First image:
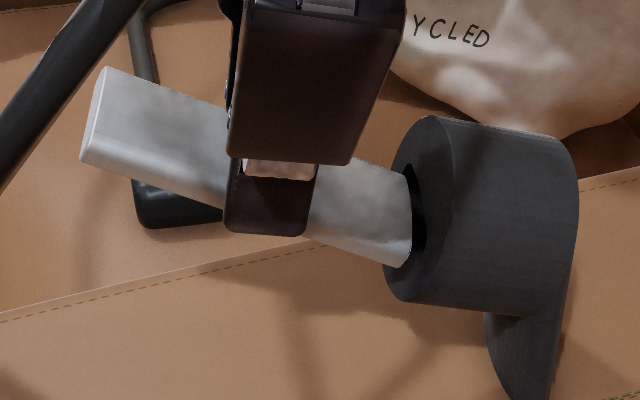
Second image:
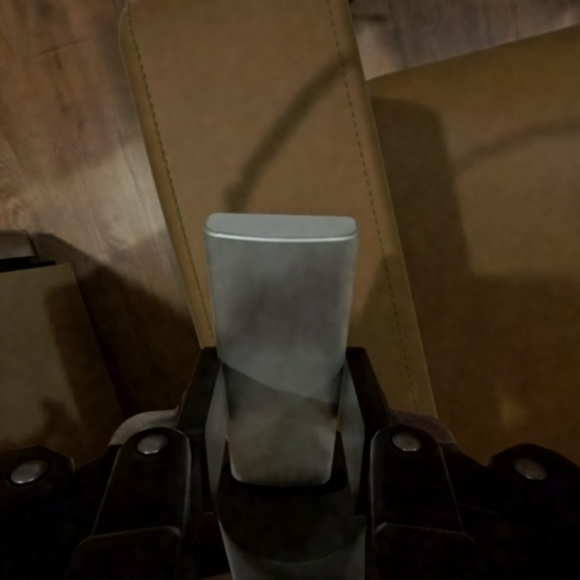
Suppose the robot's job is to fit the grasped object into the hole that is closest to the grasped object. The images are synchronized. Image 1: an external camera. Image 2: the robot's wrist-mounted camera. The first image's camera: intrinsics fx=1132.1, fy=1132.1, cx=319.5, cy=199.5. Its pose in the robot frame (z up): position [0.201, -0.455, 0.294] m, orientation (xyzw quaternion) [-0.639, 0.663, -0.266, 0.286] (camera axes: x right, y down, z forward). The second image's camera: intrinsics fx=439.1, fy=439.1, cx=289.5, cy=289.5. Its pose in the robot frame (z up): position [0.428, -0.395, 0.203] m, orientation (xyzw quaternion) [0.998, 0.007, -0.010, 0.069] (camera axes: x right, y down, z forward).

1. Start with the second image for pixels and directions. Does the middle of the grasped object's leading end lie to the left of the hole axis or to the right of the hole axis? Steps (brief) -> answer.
Leading end at (281, 473), hole at (295, 481)
Gap along the axis ≈ 3.7 mm
Pushed straight in, it lands at (282, 481)
Its miss has a component of 13.7 px to the left
Scale that way ≈ 3.06 px/mm
Offset = 13.7 / 3.06 = 4.5 mm
Final answer: Left

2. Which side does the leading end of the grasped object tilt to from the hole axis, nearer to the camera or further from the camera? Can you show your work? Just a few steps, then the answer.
If it were straight, the grasped object would be seen about 40° from end-on
It's seen about 31° from end-on
Its tail end leans 40 - 31 = 9° nearer to the camera, so its leading end points further from the camera
Final answer: Further
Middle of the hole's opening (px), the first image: (414, 207)
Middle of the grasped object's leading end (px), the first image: (404, 218)
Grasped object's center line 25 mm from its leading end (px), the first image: (323, 189)
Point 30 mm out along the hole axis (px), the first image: (313, 192)
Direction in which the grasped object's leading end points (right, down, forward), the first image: [0.90, 0.31, 0.31]
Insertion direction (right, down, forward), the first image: [0.95, 0.14, 0.29]
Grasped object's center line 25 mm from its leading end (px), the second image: (281, 426)
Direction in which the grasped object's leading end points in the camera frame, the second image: [-0.01, 0.80, 0.60]
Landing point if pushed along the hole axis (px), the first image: (416, 220)
